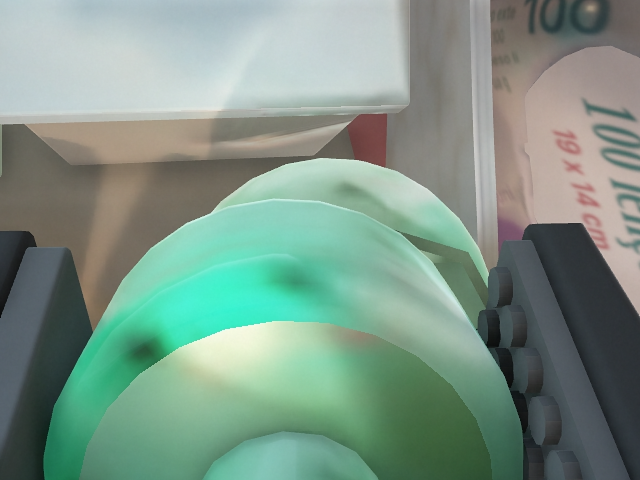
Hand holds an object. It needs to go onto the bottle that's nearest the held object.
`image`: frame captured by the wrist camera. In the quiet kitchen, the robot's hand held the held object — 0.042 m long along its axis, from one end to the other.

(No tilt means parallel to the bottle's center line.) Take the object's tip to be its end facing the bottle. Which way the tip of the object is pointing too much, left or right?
It points too much to the right.
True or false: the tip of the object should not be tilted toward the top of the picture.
True
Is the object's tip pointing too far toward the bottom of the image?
No
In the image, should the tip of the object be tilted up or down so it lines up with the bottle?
down
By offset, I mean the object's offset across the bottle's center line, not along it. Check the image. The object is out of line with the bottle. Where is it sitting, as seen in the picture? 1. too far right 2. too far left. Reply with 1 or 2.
2
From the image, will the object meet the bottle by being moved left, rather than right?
No
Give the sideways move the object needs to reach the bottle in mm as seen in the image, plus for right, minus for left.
+15.2 mm
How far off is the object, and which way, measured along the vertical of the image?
0.7 mm toward the bottom
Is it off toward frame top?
No
